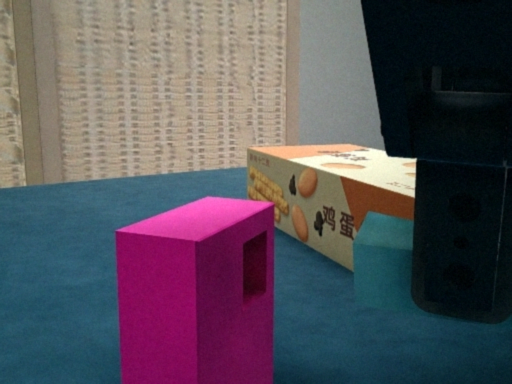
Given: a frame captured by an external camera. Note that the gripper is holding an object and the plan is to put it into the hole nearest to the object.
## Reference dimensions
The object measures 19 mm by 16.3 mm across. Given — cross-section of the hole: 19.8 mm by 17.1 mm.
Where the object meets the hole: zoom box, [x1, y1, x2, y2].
[150, 100, 410, 360]
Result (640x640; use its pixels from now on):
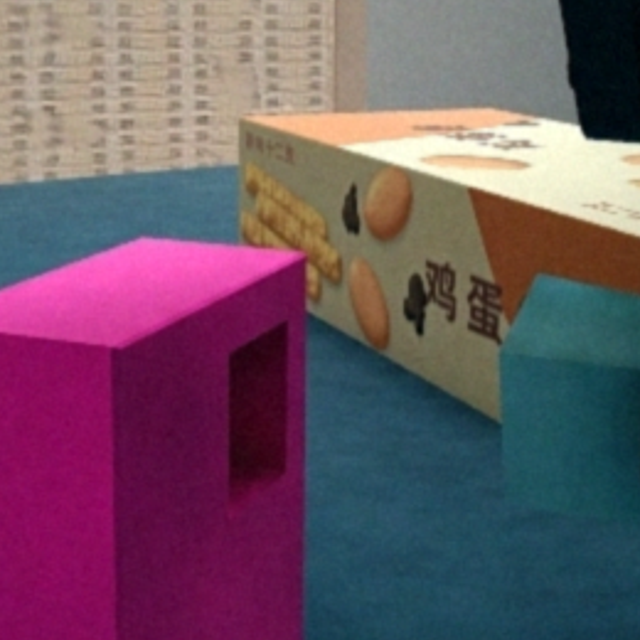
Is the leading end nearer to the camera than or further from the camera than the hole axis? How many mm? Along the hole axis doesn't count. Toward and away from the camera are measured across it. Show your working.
Leading end at (521, 387), hole at (259, 416)
Gap along the axis ≈ 32.4 mm
Pushed straight in, it lands at (245, 353)
Its miss has a component of 21.5 px nearer to the camera
Scale that way ≈ 3.31 px/mm
Offset = 21.5 / 3.31 = 6.5 mm
Answer: 6.5 mm nearer
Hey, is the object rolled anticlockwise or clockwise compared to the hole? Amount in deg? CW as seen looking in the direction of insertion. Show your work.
Across its leading end, its midline runs from (519, 310) to (524, 459)
Matched to the hole, that would run from (526, 300) to (517, 471)
So it's rolled about 18° anticlockwise
Answer: 18° anticlockwise
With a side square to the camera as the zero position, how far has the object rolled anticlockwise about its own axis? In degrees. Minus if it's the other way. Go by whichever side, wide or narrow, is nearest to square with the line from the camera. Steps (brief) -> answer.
Across its leading end, its midline runs from (519, 310) to (524, 459)
Square to the camera, that would run from (532, 299) to (510, 475)
So it's rolled about 35° anticlockwise
Answer: 35
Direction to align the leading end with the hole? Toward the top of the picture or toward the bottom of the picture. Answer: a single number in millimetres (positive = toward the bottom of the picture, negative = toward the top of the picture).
7.1
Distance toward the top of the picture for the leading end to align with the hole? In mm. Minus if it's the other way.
-7.1
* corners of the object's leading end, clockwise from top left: (538, 272), (541, 417), (504, 504), (498, 352)
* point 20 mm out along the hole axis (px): (419, 438)
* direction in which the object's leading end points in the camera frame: [-0.91, -0.09, 0.40]
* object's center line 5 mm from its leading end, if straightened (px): (568, 392)
